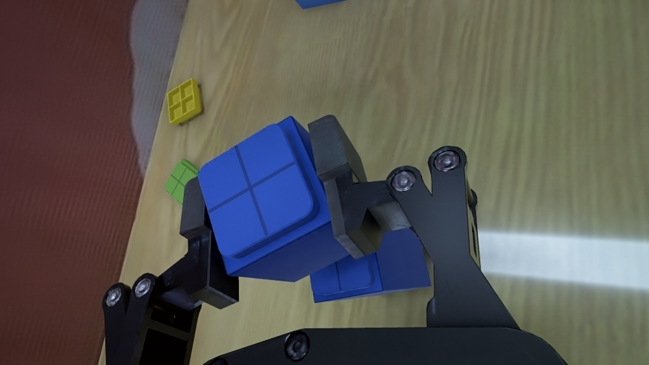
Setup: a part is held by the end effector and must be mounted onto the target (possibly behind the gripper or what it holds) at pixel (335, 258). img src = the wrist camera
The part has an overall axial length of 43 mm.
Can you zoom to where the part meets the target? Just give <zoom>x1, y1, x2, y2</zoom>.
<zoom>150, 30, 480, 360</zoom>
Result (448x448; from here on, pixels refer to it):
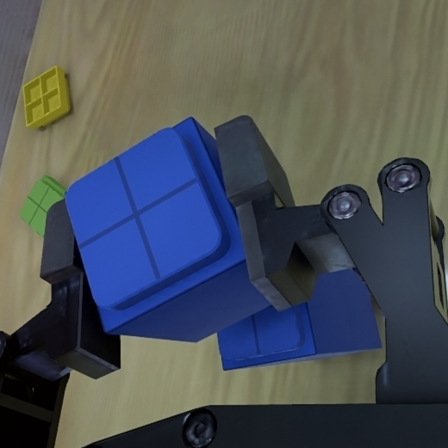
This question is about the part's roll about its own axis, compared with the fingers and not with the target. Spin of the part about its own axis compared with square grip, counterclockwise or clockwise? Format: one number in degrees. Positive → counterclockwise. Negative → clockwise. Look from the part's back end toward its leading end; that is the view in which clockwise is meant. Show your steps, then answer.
Across its leading end, its midline runs from [173, 286] to [280, 229]
Square in the fingers, that would run from [171, 280] to [282, 235]
So it's rolled about 6° counterclockwise
So: 6
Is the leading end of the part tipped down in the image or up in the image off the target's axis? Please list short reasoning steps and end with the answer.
Leading end at [225, 258]
30 mm back along its center line: [170, 231]
If it were straight, that would be at [152, 241]
The difference has a component of 11.9 px up in the image
At about 4.92 px/mm, that's 11.9 / 4.92 = 2.4 mm
Its back end leans asin(2.4 / 30) = 5° that way, so its leading end points down in the image
So: down
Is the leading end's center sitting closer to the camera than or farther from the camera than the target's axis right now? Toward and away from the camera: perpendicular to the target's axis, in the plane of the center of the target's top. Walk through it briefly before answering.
Leading end at [225, 258], target at [251, 309]
Gap along the axis ≈ 26.9 mm
Pushed straight on, it lands at [270, 269]
Its miss has a component of 13.2 px closer to the camera
Scale that way ≈ 3.02 px/mm
Offset = 13.2 / 3.02 = 4.4 mm
So: closer
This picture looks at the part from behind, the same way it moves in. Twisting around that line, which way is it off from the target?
Counterclockwise.
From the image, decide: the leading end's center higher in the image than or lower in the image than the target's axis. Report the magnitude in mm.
higher, 12.6 mm
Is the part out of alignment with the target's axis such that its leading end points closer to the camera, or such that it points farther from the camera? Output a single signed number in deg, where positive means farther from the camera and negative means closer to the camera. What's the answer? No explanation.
7
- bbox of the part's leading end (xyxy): [154, 177, 307, 343]
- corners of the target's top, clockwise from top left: [207, 275], [284, 255], [301, 348], [219, 363]
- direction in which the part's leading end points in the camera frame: [0.35, 0.27, 0.89]
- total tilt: 9°
